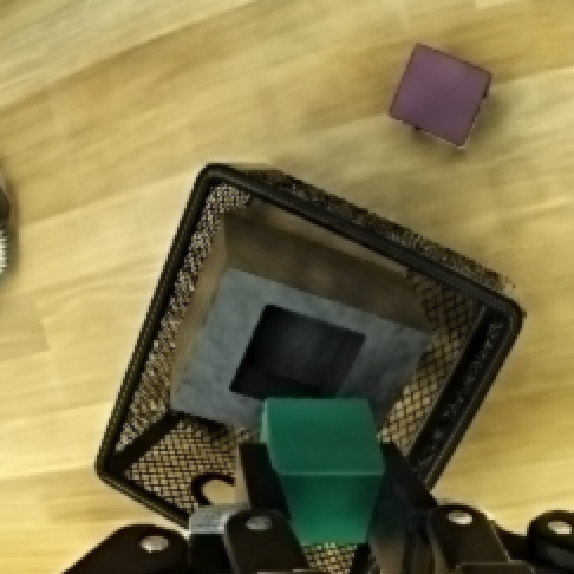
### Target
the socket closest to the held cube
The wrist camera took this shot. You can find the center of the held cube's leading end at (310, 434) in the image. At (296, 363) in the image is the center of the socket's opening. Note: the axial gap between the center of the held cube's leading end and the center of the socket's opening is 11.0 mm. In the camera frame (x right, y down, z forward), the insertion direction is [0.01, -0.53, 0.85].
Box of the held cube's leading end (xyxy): [255, 395, 368, 469]
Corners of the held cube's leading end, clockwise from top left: (264, 395), (368, 397), (351, 469), (255, 469)
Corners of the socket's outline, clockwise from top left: (266, 302), (367, 335), (323, 418), (227, 390)
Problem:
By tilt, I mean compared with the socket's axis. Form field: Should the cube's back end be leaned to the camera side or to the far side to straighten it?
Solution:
The back end should be leaned 6° to the camera side.
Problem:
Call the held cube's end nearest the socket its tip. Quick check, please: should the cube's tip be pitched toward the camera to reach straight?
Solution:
No
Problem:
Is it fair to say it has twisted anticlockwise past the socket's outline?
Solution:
Yes
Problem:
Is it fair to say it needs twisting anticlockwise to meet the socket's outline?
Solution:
No
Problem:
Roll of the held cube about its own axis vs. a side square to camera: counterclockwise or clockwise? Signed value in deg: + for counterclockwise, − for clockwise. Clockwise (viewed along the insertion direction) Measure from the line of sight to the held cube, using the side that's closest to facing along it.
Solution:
-15
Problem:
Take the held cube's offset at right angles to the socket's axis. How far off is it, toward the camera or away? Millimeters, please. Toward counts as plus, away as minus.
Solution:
-14 mm
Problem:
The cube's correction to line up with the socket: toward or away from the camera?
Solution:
Toward
